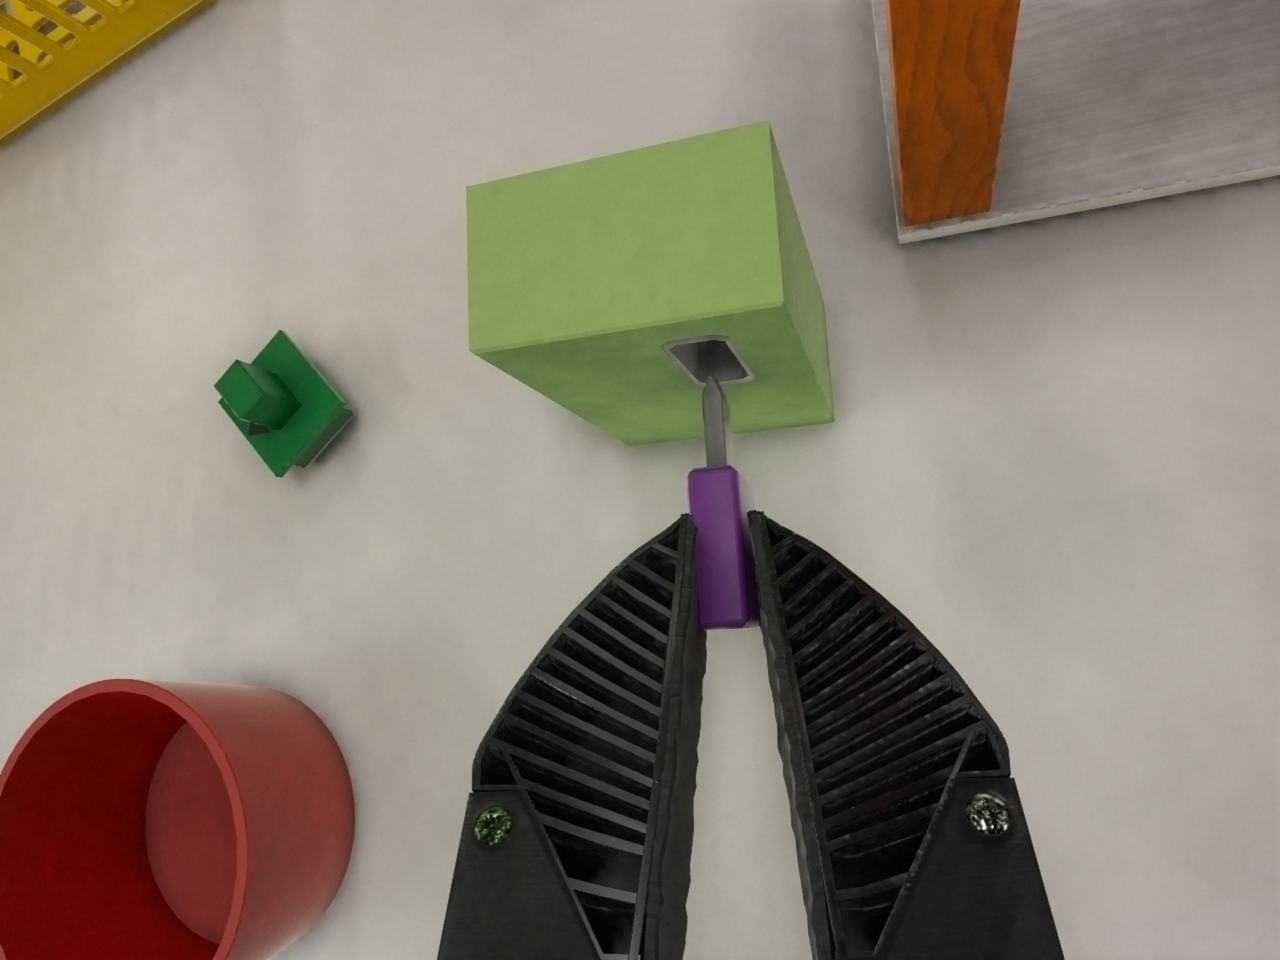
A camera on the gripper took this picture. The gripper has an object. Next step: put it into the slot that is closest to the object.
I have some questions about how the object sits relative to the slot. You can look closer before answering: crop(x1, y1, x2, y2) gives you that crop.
crop(480, 210, 910, 640)
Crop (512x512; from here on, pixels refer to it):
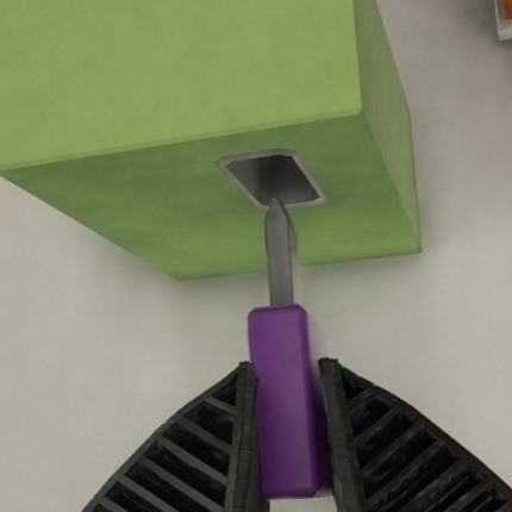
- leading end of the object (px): [279, 202]
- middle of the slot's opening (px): [275, 182]
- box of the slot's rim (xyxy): [221, 152, 322, 207]
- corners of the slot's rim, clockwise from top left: [221, 162], [289, 152], [322, 199], [263, 207]
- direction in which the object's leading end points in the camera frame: [-0.06, -0.98, 0.17]
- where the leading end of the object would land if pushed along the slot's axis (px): [278, 193]
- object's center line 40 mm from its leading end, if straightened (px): [296, 464]

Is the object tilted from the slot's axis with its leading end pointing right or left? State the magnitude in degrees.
0 degrees

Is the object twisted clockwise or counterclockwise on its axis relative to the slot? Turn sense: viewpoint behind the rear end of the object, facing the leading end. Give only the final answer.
clockwise

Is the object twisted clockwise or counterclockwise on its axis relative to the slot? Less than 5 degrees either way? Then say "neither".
neither

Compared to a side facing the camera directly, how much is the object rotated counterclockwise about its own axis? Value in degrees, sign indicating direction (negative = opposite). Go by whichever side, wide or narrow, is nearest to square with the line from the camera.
8

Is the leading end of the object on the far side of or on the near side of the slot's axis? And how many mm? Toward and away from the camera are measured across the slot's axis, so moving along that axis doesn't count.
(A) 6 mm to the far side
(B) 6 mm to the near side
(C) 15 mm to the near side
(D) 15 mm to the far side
A

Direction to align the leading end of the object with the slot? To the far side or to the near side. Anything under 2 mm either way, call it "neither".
near side

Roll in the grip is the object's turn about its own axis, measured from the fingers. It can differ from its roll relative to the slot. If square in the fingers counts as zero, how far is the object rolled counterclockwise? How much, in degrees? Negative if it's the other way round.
6
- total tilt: 0 degrees
